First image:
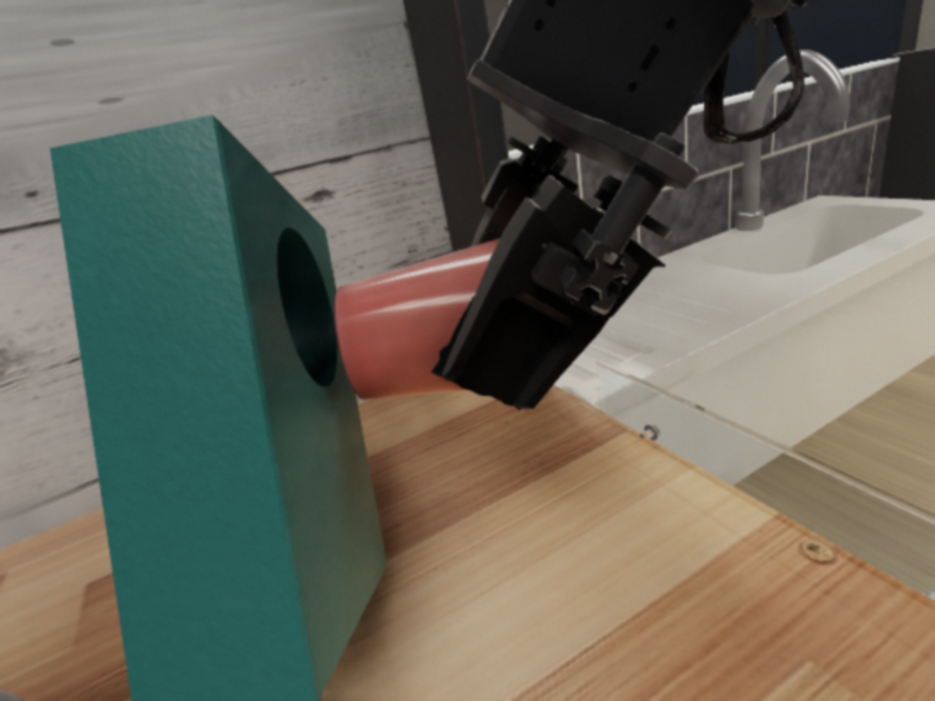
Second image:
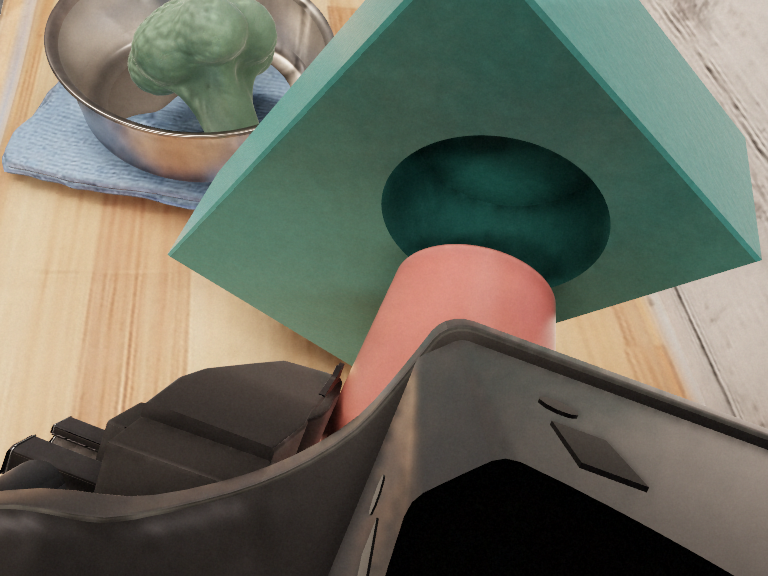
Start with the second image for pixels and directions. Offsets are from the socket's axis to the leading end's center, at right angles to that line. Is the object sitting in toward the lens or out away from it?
out
